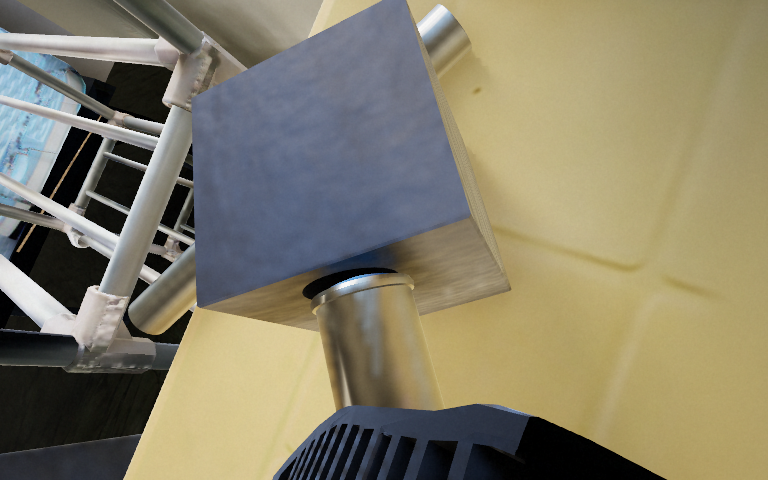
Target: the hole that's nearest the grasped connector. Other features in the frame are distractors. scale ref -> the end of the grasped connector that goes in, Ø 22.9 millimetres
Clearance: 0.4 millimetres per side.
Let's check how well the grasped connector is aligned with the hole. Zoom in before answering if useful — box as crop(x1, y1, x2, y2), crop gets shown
crop(230, 180, 500, 450)
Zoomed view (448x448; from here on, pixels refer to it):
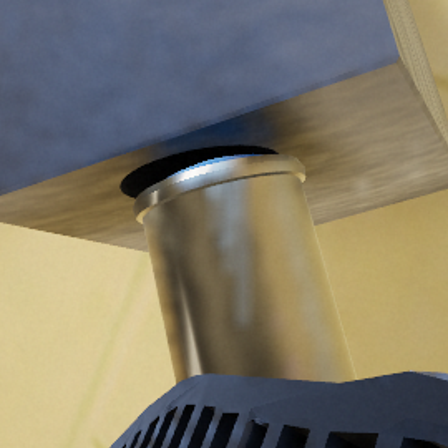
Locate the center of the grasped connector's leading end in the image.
(213, 164)
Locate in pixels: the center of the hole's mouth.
(202, 175)
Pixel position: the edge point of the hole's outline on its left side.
(120, 190)
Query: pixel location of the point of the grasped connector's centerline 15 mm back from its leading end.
(241, 276)
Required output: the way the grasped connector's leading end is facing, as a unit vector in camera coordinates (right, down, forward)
[-0.25, -0.92, 0.31]
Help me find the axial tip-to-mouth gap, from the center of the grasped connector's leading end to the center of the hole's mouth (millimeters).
1.7
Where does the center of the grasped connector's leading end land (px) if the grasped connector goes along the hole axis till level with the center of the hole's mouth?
(211, 152)
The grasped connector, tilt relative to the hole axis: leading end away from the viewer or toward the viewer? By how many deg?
4 degrees toward
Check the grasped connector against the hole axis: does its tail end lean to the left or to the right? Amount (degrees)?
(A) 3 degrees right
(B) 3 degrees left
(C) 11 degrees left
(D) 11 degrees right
A
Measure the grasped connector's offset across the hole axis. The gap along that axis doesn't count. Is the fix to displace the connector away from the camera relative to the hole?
Yes
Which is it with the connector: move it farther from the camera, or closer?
Move it farther from the camera, 9.5 mm.
